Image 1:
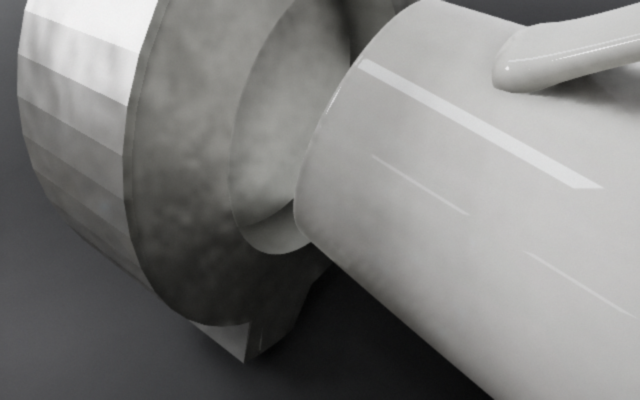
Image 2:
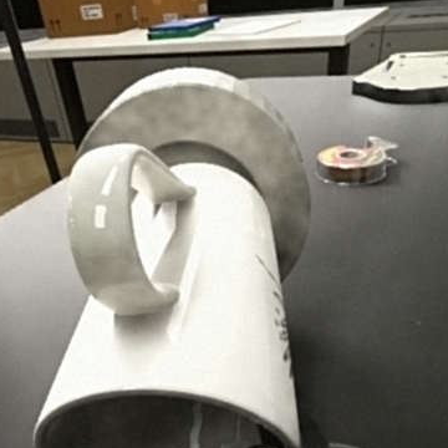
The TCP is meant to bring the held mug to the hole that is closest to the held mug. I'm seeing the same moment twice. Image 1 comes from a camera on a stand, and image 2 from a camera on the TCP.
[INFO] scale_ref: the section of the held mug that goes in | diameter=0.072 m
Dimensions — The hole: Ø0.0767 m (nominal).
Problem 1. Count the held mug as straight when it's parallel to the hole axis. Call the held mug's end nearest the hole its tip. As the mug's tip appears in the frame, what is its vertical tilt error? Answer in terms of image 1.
Tip tilted up
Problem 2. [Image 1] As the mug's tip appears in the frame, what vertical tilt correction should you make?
Tip tilted down
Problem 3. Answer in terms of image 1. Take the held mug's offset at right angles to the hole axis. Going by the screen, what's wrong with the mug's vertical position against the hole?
It's high
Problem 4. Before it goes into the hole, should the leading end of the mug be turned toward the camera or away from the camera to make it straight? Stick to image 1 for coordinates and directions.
away
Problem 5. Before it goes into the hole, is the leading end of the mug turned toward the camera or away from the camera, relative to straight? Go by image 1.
toward
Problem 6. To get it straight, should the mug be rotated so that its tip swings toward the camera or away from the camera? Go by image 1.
Away from the camera
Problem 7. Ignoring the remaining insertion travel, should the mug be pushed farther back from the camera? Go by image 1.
No.
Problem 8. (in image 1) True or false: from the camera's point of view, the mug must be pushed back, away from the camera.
False
